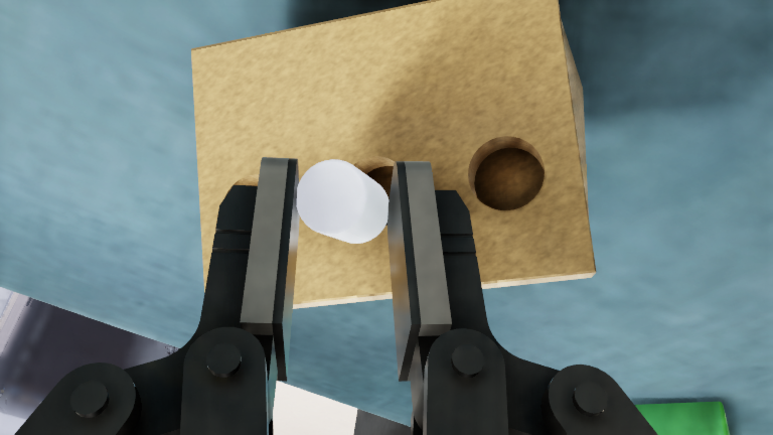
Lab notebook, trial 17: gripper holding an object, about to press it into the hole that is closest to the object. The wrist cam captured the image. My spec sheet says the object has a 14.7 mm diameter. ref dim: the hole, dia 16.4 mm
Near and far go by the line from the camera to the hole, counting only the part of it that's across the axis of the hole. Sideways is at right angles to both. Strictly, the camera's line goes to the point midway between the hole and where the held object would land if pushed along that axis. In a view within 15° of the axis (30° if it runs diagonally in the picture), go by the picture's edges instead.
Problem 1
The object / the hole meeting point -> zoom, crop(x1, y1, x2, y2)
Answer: crop(260, 100, 470, 310)
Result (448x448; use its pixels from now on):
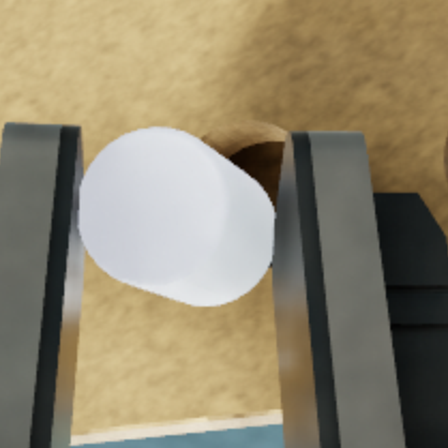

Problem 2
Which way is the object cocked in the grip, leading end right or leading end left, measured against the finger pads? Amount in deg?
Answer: 19 deg right

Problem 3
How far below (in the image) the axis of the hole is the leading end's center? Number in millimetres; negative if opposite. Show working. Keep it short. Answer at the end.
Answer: Leading end at (209, 235), hole at (244, 196)
Gap along the axis ≈ 6.9 mm
Pushed straight in, it lands at (227, 244)
Its miss has a component of 50.2 px down in the image
Scale that way ≈ 9.35 px/mm
Offset = 50.2 / 9.35 = 5.4 mm
Final answer: 5.4
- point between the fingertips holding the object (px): (182, 244)
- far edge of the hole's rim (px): (180, 162)
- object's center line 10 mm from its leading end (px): (180, 220)
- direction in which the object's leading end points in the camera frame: [0.24, 0.13, 0.96]
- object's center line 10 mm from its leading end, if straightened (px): (179, 221)
